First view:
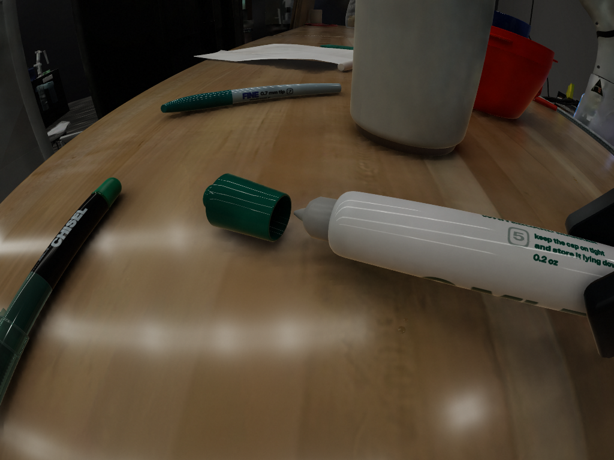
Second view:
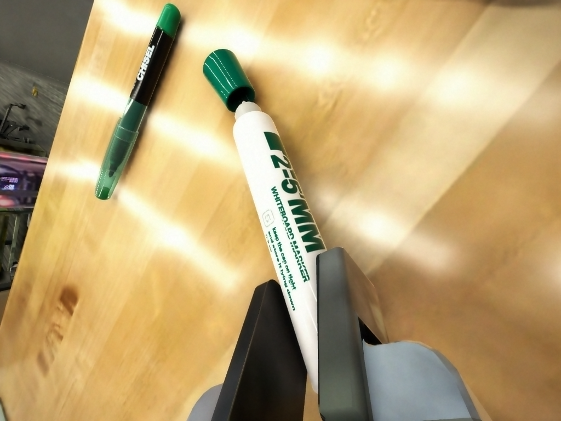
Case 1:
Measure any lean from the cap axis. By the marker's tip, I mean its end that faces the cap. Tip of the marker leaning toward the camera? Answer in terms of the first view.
No
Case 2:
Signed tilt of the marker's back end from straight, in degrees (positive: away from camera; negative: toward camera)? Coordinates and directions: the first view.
-12°
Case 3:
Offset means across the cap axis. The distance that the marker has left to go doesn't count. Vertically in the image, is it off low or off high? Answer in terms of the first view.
High
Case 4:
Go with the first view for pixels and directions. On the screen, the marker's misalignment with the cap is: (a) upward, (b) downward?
(a) upward
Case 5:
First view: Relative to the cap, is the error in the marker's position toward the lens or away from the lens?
Toward the lens
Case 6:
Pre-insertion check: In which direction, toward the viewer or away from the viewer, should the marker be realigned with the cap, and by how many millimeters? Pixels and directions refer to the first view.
Away from the viewer, 1 mm
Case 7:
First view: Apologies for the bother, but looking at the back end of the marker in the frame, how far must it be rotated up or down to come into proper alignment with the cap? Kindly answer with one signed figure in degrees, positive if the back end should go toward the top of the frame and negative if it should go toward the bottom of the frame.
-4°
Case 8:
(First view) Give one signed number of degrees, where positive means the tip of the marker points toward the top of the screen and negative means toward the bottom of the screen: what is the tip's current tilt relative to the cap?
-4
